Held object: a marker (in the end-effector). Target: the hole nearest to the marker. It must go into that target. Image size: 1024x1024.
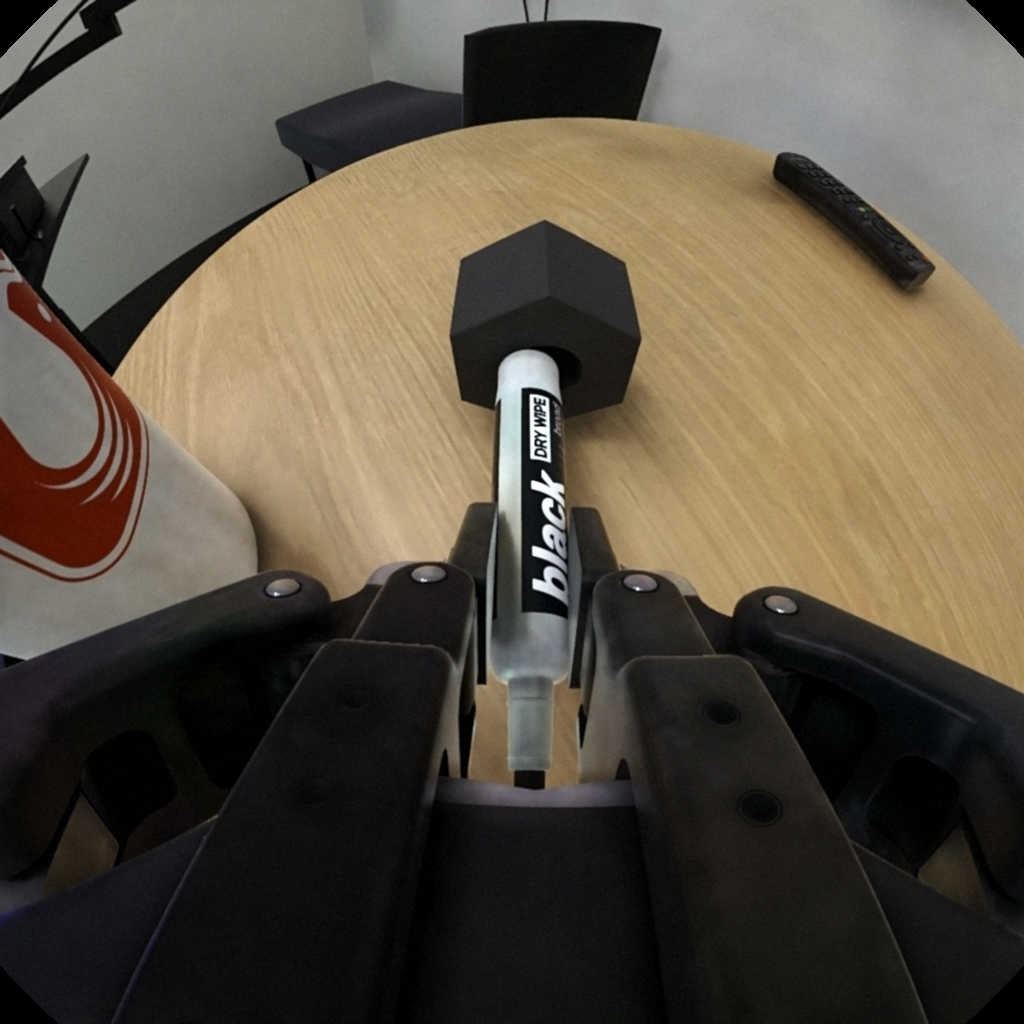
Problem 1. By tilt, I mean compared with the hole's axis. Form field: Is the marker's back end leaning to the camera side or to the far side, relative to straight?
The back end leans 12° to the camera side.
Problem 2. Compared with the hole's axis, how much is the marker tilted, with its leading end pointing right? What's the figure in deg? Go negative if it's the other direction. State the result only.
-1
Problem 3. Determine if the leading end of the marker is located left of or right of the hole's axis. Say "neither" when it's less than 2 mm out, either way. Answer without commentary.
Left
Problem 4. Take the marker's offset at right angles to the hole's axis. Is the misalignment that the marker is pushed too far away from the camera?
No
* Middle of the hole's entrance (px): (544,371)
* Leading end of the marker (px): (528,372)
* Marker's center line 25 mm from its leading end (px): (528,429)
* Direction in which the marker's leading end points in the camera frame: [0.02, -0.82, 0.57]
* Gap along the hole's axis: 2 mm
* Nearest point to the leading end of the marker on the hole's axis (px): (544,376)
